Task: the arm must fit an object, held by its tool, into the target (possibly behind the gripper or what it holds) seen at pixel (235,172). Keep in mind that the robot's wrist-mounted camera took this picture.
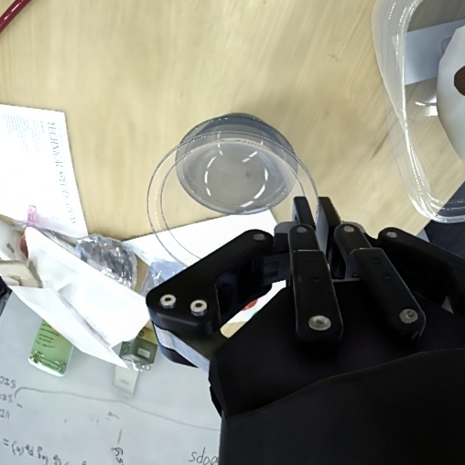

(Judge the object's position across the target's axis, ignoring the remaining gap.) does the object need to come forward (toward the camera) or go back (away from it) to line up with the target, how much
back, 11.7 mm

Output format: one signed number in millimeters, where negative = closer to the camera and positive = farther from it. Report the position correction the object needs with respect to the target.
11.7

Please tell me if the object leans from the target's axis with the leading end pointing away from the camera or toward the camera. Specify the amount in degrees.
away, 15°

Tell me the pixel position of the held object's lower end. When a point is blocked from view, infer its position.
(237,177)

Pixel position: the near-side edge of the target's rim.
(242,125)

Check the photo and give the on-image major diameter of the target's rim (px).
109 px

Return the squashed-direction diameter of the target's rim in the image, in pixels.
85 px

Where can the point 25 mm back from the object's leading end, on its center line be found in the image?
(234,193)

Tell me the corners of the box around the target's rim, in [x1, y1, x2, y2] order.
[181, 125, 289, 210]

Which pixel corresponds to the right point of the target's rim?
(289,180)

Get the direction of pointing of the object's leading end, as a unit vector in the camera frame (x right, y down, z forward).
[0.03, -0.47, 0.88]

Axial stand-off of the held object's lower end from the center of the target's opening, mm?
19.4 mm

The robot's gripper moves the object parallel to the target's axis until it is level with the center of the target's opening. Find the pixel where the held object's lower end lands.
(239,161)

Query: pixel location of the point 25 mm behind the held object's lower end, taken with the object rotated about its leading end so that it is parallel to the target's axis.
(233,201)
